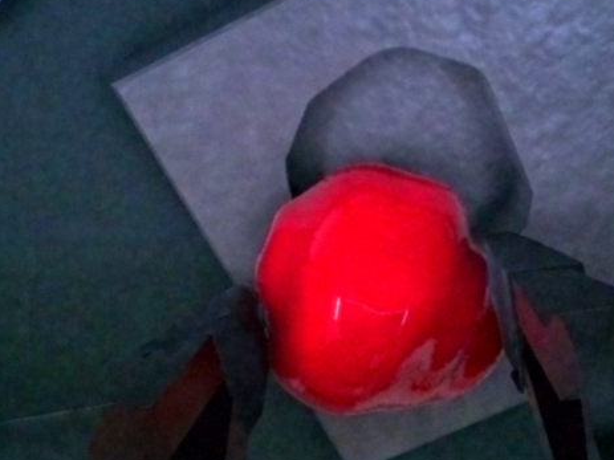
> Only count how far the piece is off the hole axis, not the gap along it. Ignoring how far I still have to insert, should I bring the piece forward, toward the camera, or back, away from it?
I should bring it forward.
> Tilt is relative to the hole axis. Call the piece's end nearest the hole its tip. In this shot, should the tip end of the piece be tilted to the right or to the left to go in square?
It should be tilted to the left.
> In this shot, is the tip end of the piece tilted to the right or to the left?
It's tilted to the right.
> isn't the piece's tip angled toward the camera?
no
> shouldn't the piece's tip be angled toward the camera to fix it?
yes
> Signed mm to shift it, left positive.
-13 mm
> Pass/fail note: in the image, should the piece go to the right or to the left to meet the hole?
To the right
